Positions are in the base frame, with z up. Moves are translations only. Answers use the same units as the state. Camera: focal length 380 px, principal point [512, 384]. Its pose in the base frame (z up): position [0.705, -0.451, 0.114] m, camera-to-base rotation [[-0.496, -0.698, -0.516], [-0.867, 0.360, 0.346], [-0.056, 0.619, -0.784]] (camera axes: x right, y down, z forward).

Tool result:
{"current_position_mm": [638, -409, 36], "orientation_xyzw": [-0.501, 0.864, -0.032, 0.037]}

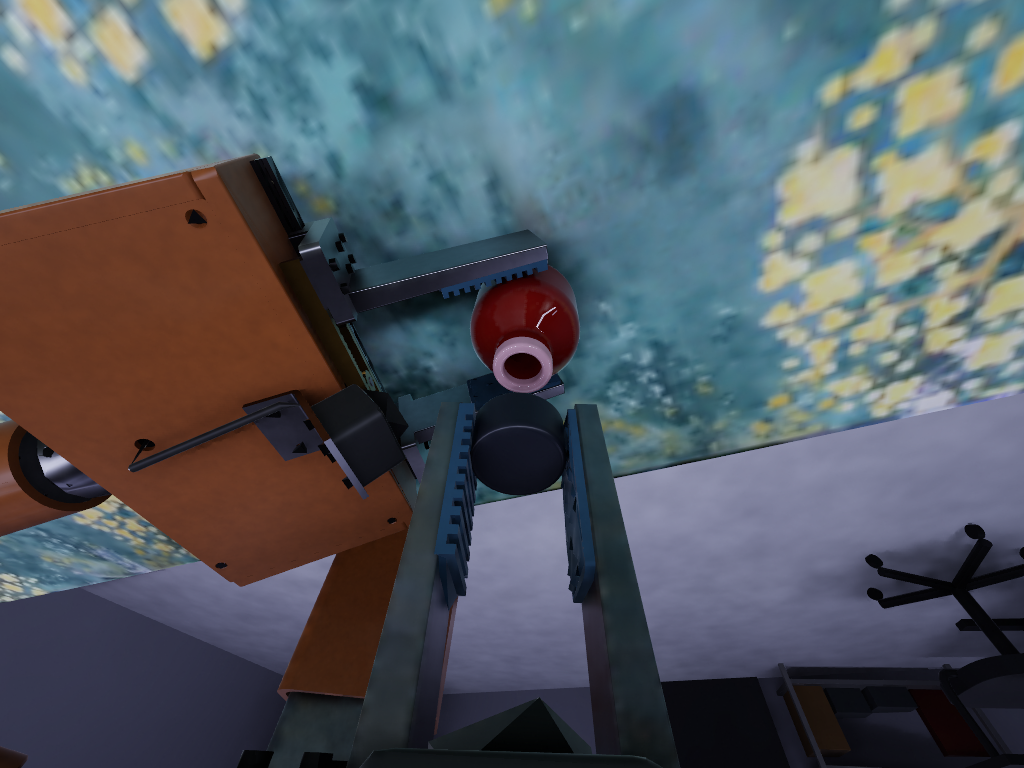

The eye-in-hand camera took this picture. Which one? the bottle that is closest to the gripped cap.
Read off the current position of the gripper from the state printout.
[638, -409, 36]
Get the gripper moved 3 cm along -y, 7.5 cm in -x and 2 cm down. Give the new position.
[563, -439, 16]
